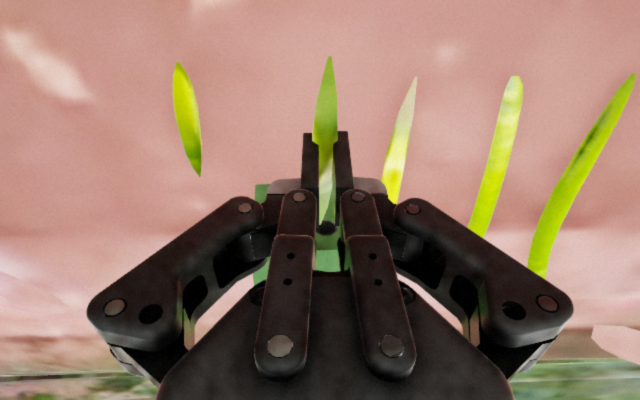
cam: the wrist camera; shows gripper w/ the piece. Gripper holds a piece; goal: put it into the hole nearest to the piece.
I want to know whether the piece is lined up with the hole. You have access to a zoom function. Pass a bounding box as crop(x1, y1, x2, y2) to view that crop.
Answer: crop(260, 150, 360, 250)
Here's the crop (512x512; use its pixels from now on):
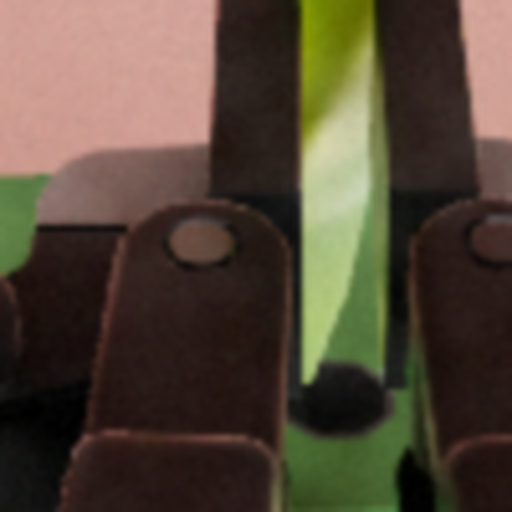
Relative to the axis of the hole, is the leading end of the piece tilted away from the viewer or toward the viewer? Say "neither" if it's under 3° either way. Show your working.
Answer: If it were straight, the piece would be seen about 50° from end-on
It's seen about 37° from end-on
Its back end leans 50 - 37 = 13° toward the viewer, so its leading end points away from the viewer
=> away
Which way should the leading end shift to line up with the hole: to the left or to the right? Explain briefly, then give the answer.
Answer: Leading end at (305, 381), hole at (333, 398)
Gap along the axis ≈ 1.9 mm
Pushed straight in, it lands at (304, 395)
Its miss has a component of 28.9 px to the left
Scale that way ≈ 9.55 px/mm
Offset = 28.9 / 9.55 = 3.0 mm
=> right
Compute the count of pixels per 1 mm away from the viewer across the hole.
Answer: 6.3
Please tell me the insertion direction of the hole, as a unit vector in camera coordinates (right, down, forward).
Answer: [-0.03, 0.80, 0.60]
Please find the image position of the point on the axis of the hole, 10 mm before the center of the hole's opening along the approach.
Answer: (336, 324)
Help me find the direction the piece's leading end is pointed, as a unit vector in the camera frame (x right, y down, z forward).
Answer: [-0.03, 0.65, 0.76]
